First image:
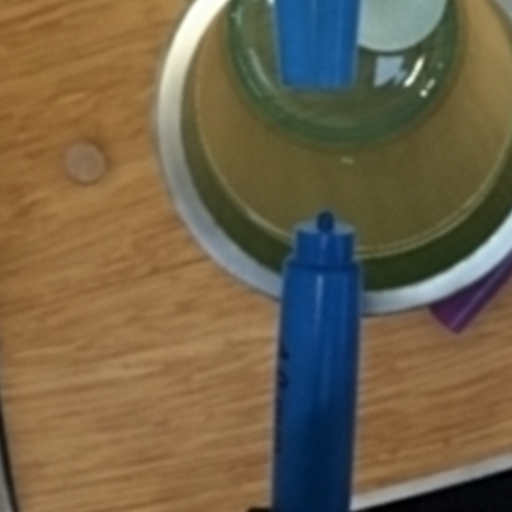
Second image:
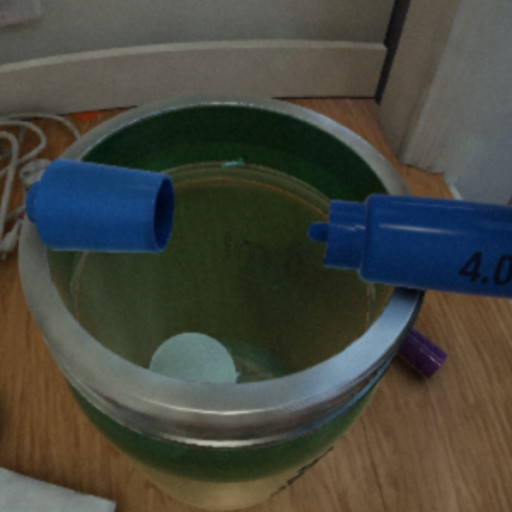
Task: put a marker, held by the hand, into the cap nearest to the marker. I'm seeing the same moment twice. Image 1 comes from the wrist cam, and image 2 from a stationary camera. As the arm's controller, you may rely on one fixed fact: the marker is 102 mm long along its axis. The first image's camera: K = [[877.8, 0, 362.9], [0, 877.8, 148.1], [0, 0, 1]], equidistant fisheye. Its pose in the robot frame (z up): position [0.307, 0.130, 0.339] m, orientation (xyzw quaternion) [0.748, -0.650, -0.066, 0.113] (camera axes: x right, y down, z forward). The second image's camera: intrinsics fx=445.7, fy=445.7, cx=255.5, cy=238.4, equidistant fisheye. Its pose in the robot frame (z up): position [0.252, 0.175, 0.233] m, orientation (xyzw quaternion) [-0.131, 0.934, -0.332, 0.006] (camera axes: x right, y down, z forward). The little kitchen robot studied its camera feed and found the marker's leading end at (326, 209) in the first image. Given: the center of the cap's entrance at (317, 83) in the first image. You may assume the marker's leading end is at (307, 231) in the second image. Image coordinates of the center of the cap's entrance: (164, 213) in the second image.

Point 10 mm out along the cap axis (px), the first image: (317, 134)
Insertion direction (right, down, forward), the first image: [0.01, -0.98, -0.19]
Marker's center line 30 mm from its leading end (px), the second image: (465, 247)
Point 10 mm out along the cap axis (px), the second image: (218, 218)
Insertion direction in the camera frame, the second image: [-0.99, -0.10, 0.06]
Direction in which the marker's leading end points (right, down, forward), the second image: [-0.98, -0.10, 0.15]
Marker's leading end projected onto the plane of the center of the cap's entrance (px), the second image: (168, 218)
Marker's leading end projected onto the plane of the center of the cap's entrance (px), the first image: (325, 81)
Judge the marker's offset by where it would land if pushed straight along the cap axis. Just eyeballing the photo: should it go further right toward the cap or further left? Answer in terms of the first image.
It should go further left.
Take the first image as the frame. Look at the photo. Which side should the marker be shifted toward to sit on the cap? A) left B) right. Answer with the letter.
A
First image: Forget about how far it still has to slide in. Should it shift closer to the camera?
Yes
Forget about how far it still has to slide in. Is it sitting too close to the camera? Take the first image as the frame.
No
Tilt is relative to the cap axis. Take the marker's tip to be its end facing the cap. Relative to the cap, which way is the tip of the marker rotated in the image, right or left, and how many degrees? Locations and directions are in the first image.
Right, 4 degrees
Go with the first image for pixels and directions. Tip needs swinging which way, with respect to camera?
Toward the camera.
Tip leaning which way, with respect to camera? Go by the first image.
Away from the camera.
